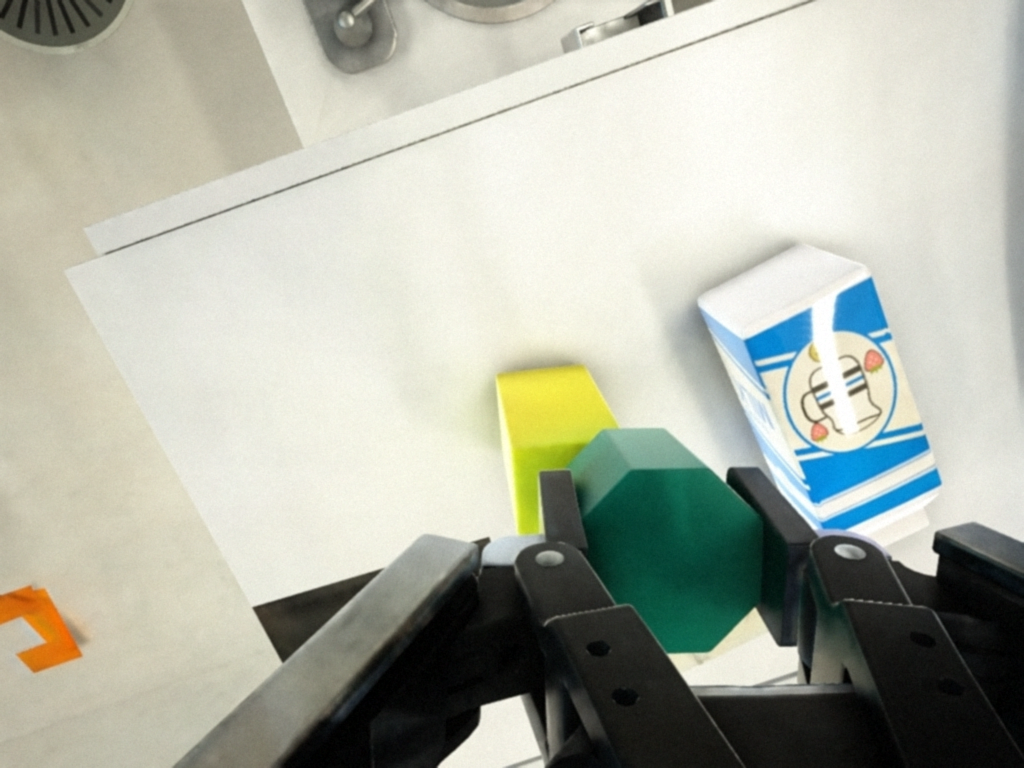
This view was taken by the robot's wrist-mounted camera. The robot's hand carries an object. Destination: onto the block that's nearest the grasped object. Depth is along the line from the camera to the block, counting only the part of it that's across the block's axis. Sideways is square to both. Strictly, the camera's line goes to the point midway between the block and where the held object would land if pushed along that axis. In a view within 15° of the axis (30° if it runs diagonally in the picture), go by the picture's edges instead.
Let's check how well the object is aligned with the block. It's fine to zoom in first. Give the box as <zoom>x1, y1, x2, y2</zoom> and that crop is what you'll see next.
<zoom>430, 368, 830, 768</zoom>
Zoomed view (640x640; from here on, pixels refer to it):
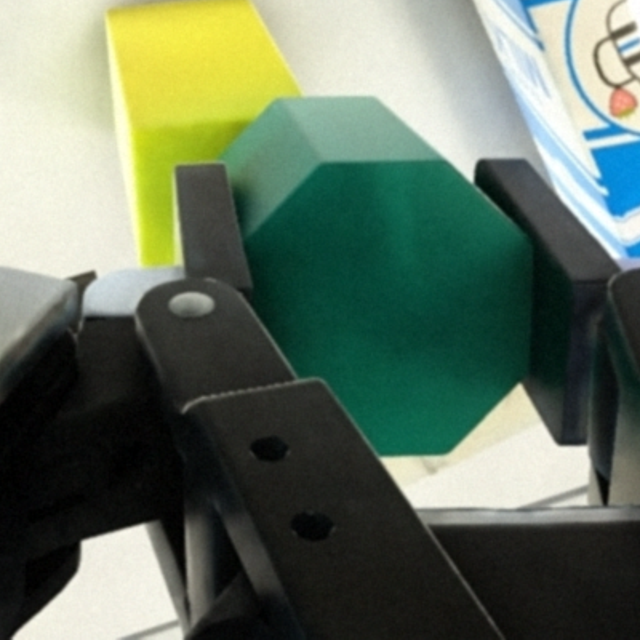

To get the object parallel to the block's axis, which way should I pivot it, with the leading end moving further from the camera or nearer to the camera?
nearer

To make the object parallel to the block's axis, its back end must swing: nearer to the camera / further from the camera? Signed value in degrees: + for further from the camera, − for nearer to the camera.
13

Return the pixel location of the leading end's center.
(327, 215)

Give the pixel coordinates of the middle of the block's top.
(228, 203)

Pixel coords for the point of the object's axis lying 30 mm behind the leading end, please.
(369, 285)

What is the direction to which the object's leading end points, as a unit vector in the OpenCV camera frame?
[-0.02, -0.14, 0.99]

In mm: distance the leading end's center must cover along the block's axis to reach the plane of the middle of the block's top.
9 mm

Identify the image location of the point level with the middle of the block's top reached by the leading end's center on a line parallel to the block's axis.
(313, 188)
